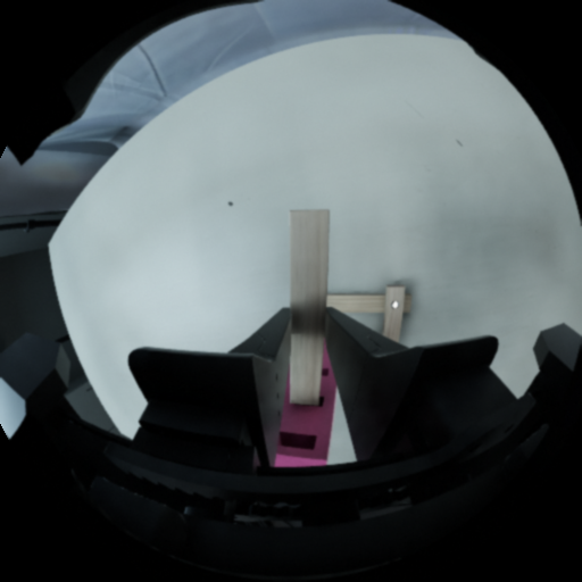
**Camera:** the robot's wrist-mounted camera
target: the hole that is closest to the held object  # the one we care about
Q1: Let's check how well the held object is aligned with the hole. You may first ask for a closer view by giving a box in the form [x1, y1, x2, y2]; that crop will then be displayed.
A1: [230, 310, 350, 430]
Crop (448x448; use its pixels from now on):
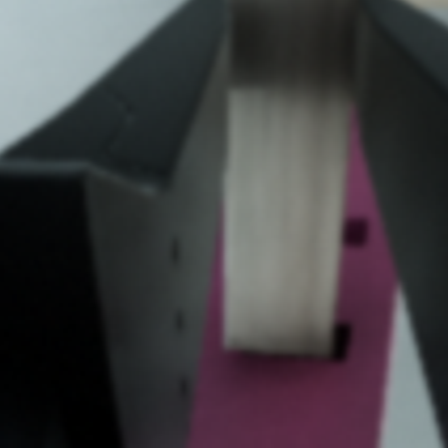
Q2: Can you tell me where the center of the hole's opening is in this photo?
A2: (289, 338)
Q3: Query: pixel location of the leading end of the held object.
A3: (279, 342)
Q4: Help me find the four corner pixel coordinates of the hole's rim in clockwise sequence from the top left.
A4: (237, 315), (352, 323), (345, 361), (223, 351)
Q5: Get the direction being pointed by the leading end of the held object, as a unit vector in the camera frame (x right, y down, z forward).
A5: [0.00, 0.96, 0.29]
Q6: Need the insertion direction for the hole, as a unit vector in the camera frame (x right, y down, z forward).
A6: [0.07, 0.97, 0.22]
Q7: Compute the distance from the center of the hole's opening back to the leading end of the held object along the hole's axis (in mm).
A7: 1
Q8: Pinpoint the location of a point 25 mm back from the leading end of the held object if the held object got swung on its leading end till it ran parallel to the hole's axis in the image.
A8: (272, 222)
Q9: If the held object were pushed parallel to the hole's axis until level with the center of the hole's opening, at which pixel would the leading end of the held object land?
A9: (279, 346)
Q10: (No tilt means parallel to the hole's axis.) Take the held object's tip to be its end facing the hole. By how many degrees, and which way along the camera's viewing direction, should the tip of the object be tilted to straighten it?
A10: 4° toward the camera
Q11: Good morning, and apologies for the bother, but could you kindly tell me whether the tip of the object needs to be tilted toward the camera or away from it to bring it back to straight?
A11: Toward
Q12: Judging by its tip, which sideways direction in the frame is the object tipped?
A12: Left
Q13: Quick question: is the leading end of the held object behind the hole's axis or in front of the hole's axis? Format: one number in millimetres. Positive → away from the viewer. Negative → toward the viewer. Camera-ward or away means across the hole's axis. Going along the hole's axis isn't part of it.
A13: -2
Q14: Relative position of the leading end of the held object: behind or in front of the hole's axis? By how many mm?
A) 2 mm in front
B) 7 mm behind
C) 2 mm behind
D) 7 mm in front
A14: A
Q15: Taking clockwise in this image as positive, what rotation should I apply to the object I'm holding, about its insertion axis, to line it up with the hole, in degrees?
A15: +8°
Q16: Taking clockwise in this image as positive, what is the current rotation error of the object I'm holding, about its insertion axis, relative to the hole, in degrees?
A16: -8°
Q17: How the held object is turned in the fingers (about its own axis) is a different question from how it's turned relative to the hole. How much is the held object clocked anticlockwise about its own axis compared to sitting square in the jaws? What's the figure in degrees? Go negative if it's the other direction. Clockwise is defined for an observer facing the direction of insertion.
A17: -7
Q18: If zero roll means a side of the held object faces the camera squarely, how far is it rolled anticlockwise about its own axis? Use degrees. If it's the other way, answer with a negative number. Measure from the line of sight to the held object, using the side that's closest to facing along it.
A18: -1
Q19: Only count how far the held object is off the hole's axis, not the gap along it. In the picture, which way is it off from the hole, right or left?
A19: left
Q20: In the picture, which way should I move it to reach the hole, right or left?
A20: right
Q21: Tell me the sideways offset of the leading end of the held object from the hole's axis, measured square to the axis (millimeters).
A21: 3
